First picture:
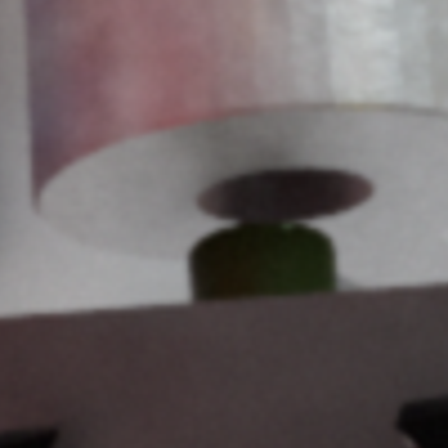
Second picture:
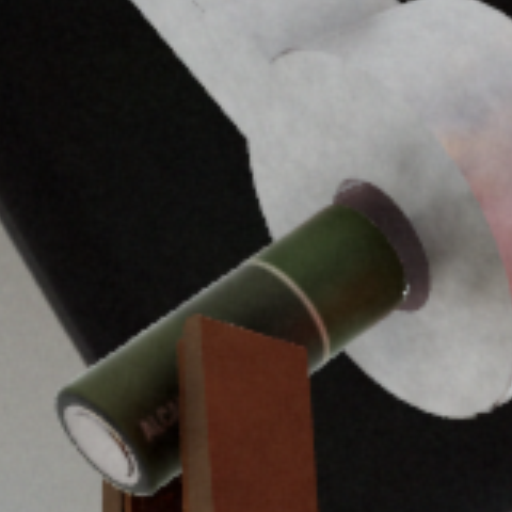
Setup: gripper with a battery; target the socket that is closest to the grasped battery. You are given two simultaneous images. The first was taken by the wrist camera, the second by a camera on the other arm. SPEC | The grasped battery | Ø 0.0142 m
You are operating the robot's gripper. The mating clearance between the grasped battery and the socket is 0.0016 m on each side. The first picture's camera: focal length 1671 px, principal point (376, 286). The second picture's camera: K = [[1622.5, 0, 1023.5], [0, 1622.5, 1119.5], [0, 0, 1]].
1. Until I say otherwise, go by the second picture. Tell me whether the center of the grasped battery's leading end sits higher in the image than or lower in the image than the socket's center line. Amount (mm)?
0.1 mm higher
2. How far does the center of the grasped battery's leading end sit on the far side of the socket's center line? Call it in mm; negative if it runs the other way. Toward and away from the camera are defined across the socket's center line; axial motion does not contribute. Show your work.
The second picture: leading end at (373, 250), socket at (381, 247)
The first picture: leading end at (260, 234), socket at (285, 197)
Let g be the gap along the axis, d the offset away from the second picture's camera, and s the offset downward in the second picture
s ≈ -0.1 mm
In the second picture it looks 1.3 mm out along the axis: 0.81 g + 0.58 d = 1.3
In the first picture it looks -2.7 mm across the axis (right is positive): 1.0 d + 0.01 s = -2.7
Solving: g = 3.5 mm, d = -2.7 mm
Final answer: -2.7
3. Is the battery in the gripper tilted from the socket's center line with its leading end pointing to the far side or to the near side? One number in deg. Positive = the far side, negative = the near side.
0
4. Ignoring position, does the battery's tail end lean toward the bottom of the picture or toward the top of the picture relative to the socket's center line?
Down
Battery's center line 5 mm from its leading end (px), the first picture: (263, 282)
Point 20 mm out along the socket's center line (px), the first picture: (302, 398)
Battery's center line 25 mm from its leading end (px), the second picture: (245, 342)
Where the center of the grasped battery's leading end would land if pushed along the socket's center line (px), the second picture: (391, 241)
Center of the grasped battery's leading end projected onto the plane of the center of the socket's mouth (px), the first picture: (257, 199)
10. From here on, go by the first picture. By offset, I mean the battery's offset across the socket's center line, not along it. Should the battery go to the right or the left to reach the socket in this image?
The right
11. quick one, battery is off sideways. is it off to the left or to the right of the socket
to the left
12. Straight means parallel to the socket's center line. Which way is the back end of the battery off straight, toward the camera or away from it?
Toward the camera, by 6°.
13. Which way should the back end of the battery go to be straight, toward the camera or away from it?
Away from the camera, by 6°.
